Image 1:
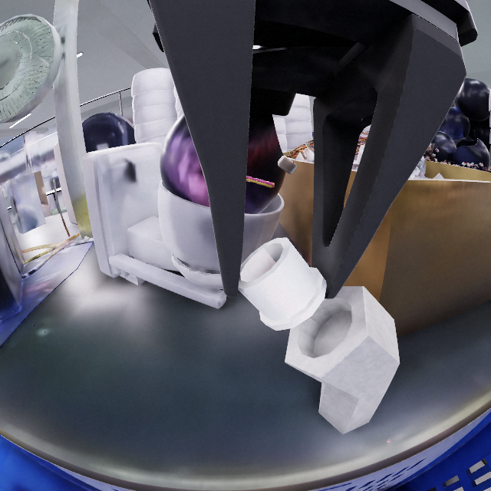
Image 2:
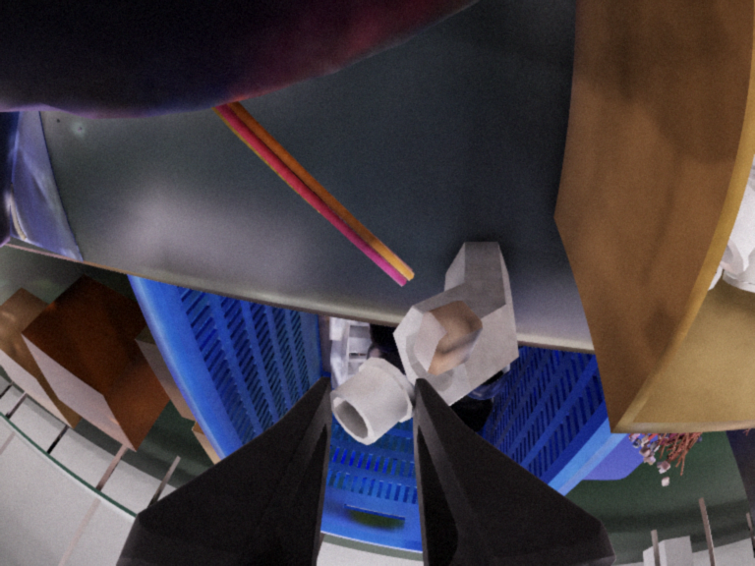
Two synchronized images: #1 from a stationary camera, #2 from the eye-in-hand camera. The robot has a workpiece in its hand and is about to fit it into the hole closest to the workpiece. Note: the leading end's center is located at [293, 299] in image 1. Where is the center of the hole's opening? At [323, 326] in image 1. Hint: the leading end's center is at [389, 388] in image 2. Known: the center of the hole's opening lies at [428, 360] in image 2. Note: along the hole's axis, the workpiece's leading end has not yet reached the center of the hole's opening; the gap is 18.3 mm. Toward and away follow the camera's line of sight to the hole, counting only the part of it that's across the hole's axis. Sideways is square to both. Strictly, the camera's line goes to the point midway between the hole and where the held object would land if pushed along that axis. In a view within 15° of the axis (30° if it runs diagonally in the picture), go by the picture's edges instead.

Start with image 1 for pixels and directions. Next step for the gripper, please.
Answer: Swing the workpiece's tail end 9° toward the bottom of the picture and 4° away from the viewer, pivoting on its leading end. Move the workpiece 1.1 mm toward the bottom of the picture and 1.7 mm away from the viewer. Then guide it straight in.
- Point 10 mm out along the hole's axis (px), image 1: [305, 313]
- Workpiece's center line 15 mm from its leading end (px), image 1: [265, 266]
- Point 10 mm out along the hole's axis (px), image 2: [406, 372]
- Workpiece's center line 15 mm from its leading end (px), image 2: [355, 414]
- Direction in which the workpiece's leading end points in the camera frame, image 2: [0.70, -0.38, 0.61]
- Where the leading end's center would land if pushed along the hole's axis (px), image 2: [430, 365]
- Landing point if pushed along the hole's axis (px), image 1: [327, 325]
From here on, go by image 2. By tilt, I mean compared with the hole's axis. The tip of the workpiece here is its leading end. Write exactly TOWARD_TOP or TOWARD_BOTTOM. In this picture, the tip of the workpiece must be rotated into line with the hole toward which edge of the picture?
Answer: TOWARD_BOTTOM
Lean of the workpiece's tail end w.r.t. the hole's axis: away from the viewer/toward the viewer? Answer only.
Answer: Toward
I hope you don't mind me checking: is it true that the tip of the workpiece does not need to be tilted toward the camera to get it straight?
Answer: No
